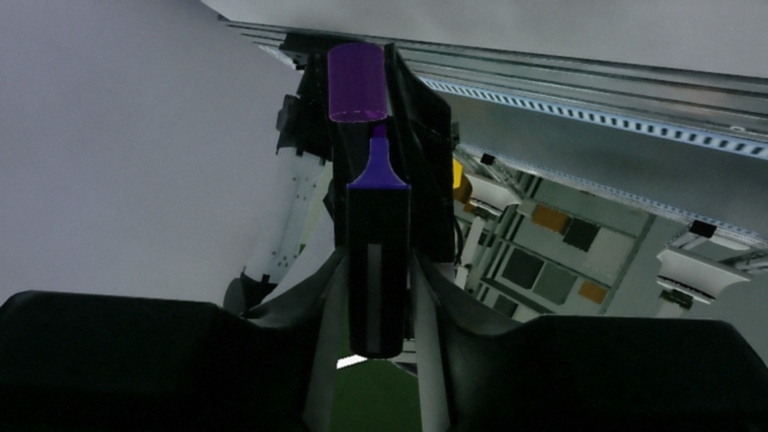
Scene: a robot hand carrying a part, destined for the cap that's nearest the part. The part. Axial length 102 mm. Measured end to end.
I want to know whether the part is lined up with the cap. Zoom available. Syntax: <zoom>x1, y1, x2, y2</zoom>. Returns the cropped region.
<zoom>290, 60, 470, 240</zoom>
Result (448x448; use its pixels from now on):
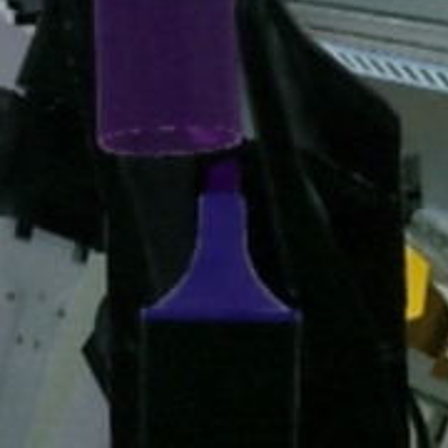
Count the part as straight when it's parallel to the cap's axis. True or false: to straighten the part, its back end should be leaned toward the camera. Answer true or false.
true
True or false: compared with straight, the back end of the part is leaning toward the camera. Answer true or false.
false
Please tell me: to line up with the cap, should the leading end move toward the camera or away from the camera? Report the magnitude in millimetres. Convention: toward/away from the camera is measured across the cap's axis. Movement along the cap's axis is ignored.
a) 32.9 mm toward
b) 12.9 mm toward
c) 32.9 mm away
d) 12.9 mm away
d
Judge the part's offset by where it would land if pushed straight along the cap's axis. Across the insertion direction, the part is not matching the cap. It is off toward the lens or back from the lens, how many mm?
Toward the lens, 12.9 mm.
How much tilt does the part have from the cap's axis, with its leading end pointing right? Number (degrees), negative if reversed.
3
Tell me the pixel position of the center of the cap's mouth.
(170, 141)
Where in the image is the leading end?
(223, 158)
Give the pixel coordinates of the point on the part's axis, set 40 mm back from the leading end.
(219, 390)
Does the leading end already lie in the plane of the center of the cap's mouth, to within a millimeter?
no
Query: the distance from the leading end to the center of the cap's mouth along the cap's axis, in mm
7.1 mm
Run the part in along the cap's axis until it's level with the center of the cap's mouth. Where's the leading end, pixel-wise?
(222, 117)
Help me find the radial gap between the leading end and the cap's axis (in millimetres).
16.0 mm
